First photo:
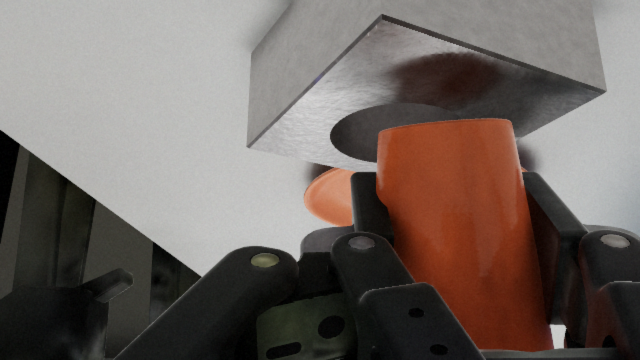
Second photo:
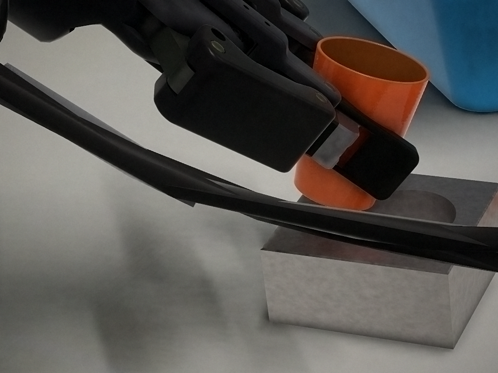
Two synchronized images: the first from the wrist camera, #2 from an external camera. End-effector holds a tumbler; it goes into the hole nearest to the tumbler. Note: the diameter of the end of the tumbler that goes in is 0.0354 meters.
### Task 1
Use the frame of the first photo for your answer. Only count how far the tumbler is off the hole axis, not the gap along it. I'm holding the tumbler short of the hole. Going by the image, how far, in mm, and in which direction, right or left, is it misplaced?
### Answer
11 mm, right
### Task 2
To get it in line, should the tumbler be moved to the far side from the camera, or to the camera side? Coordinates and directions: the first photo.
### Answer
To the far side from the camera, 23 mm.
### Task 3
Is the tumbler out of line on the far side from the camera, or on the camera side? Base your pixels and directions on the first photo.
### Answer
On the camera side, 23 mm.
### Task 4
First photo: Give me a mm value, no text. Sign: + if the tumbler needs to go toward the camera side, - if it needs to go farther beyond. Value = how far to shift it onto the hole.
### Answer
-23
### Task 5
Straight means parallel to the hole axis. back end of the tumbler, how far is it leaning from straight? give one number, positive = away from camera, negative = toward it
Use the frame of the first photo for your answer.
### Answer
+21.8°
